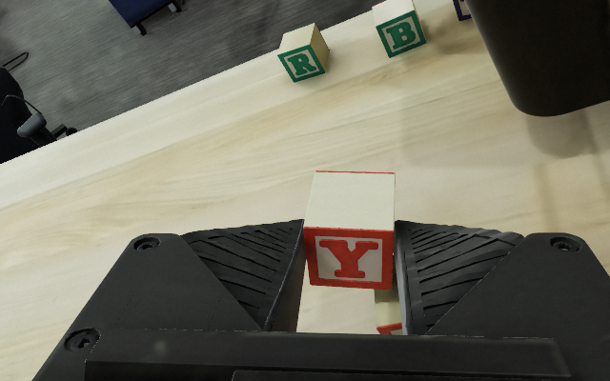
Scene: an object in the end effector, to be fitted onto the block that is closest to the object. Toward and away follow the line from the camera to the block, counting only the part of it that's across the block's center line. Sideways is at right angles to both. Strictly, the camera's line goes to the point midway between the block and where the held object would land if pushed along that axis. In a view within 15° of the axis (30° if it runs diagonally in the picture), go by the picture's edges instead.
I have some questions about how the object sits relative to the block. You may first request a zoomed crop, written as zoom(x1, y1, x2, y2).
zoom(280, 110, 540, 370)
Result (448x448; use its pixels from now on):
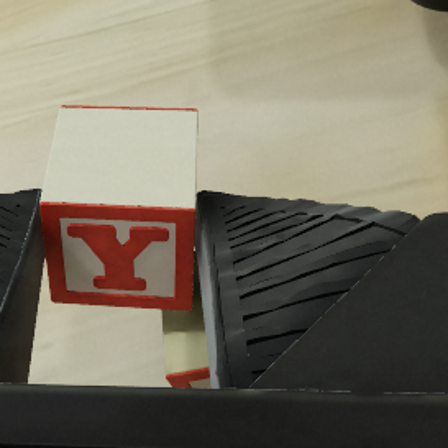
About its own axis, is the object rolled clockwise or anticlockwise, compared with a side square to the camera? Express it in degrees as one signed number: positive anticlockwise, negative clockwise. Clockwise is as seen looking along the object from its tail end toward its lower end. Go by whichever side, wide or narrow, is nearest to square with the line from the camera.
-6
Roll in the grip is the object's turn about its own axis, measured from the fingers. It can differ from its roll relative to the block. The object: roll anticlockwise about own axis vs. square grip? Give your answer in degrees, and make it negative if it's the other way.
-4
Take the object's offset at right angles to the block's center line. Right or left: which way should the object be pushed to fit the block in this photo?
It should be pushed to the right.
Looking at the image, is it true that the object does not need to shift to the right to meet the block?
No
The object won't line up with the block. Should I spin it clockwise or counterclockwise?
Spin it 4° counterclockwise.
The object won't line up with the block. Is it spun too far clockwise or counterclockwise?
It's spun 4° too far clockwise.
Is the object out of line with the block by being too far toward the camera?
No
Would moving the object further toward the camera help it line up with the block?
Yes
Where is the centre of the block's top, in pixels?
[225, 301]
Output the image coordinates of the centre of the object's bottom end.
[126, 253]
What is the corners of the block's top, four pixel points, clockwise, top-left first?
[157, 258], [282, 228], [304, 352], [164, 379]
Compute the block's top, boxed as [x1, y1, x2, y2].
[157, 228, 304, 379]
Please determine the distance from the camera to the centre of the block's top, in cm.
20.1 cm
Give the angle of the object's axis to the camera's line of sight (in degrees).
42
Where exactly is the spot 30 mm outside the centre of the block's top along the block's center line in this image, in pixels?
[176, 224]
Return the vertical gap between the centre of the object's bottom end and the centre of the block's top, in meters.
0.013
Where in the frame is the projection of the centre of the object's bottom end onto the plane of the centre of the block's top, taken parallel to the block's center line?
[148, 283]
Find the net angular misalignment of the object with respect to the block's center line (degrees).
22
